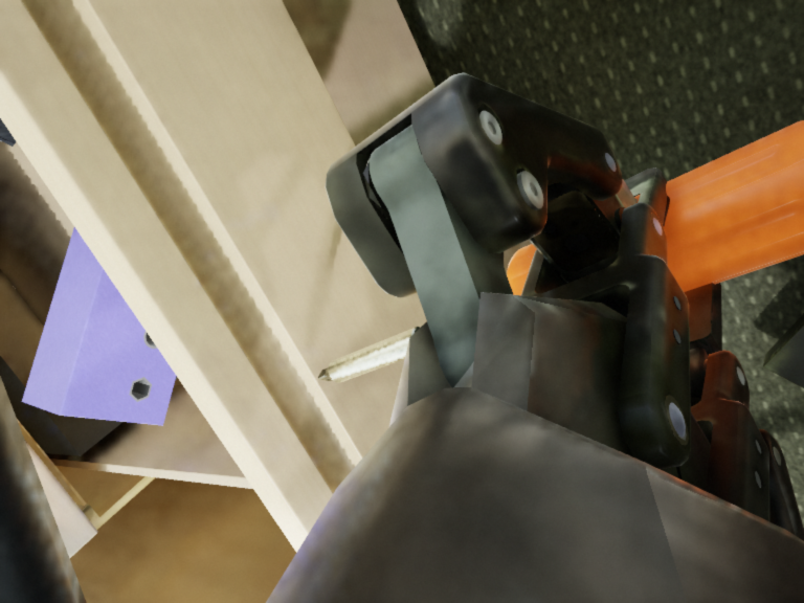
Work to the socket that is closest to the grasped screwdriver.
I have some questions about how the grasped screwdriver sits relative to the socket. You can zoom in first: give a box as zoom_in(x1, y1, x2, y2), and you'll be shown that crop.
zoom_in(0, 200, 360, 560)
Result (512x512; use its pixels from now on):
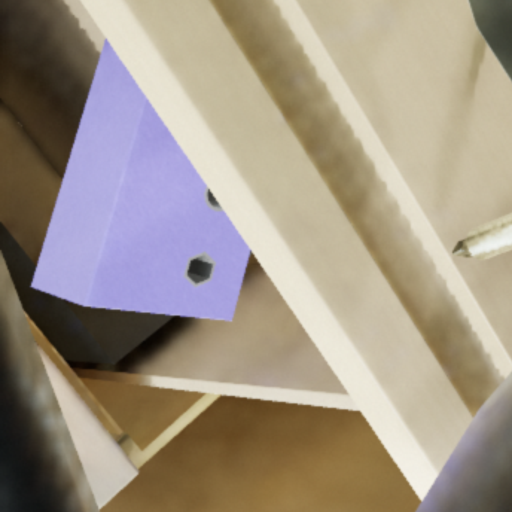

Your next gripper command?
Tilt the grasped screwdriver's rear end 22.0° toward the bottom of the picture and 10.4° to the far side, pivoting on its leading end. Move the grasped screwdriver 4.9 mm toward the top of the picture and 6.5 mm to the far side. Then guide it straight in.
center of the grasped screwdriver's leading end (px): (453, 254)
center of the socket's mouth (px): (220, 193)
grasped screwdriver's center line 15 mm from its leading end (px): (487, 240)
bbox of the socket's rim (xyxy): [207, 178, 233, 207]
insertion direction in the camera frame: [-0.82, -0.08, 0.57]
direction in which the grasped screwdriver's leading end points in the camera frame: [-0.72, 0.33, 0.61]
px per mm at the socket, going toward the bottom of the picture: 2.7
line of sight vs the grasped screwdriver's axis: 42.9°
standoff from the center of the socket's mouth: 126.7 mm
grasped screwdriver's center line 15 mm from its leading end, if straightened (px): (492, 262)
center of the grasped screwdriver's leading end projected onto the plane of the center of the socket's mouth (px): (202, 203)
